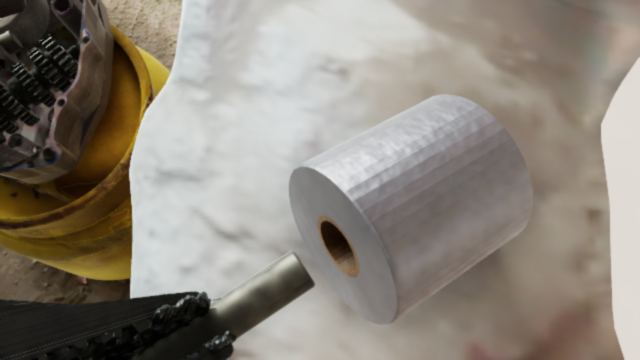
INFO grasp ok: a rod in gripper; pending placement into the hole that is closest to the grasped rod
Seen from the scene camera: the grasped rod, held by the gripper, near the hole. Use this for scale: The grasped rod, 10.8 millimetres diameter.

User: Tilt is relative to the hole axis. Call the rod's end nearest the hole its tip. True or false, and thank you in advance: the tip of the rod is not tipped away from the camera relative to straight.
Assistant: True
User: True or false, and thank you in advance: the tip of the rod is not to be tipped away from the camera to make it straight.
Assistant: False
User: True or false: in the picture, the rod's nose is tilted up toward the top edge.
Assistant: True
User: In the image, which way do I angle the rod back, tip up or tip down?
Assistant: Tip down
